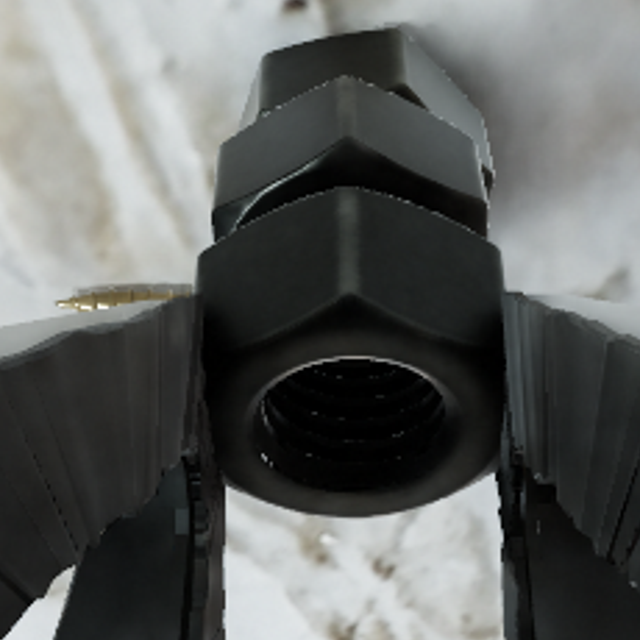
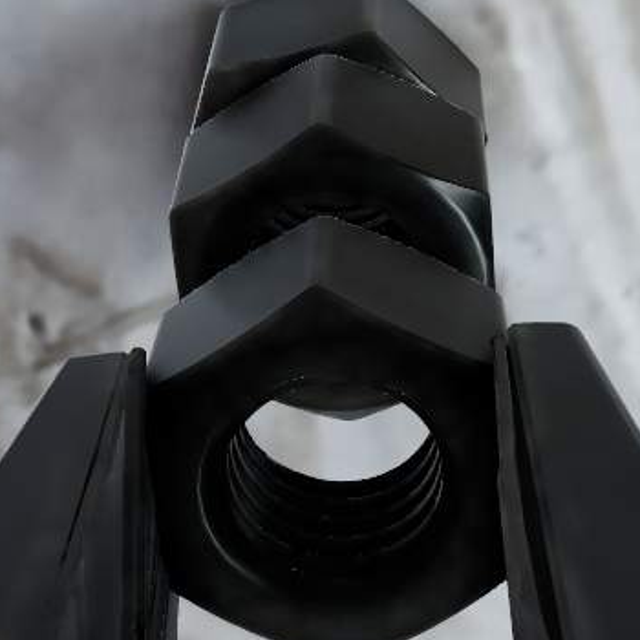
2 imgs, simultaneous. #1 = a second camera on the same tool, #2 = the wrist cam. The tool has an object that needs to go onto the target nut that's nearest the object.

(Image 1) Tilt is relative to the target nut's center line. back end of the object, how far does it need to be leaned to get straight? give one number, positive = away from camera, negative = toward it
-10°
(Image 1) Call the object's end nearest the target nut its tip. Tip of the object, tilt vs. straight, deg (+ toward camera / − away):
10°
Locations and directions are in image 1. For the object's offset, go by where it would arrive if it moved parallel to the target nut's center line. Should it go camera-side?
No.
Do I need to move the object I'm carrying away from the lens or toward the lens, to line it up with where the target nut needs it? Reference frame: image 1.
I need to move it away from the lens.
